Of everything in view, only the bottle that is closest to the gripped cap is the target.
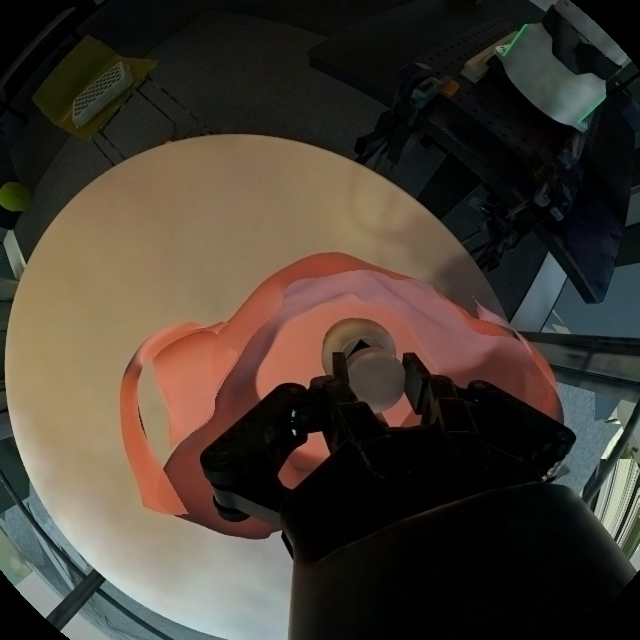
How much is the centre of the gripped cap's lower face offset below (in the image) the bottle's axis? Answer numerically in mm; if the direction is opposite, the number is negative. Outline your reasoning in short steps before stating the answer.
Leading end at [370, 377], bottle at [364, 361]
Gap along the axis ≈ 6.3 mm
Pushed straight on, it lands at [369, 375]
Its miss has a component of 13.4 px toward the bottom of the picture
Scale that way ≈ 1.53 px/mm
Offset = 13.4 / 1.53 = 8.8 mm
So: 8.8
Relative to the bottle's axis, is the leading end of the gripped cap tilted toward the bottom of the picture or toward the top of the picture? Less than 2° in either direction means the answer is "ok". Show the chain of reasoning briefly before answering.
Leading end at [370, 377]
10 mm back along its center line: [374, 383]
If it were straight, that would be at [373, 380]
The difference has a component of 2.6 px toward the bottom of the picture
At about 1.65 px/mm, that's 2.6 / 1.65 = 1.6 mm
Its rear end leans asin(1.6 / 10) = 9° that way, so its leading end points toward the top of the picture
So: Up
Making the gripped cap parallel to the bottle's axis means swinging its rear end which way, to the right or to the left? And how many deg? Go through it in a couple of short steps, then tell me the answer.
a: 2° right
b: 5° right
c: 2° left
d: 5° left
Leading end at [370, 377]
10 mm back along its center line: [374, 383]
If it were straight, that would be at [373, 380]
The difference has a component of 1.4 px to the right
At about 1.67 px/mm, that's 1.4 / 1.67 = 0.8 mm
Its rear end leans asin(0.8 / 10) = 5° that way, so its leading end points to the left
So: d
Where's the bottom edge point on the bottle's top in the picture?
[363, 385]
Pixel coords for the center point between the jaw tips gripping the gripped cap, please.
[372, 367]
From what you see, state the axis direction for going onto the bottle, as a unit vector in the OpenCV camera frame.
[0.02, -0.01, 1.00]
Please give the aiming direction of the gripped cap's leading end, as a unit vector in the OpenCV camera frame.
[-0.06, -0.17, 0.98]
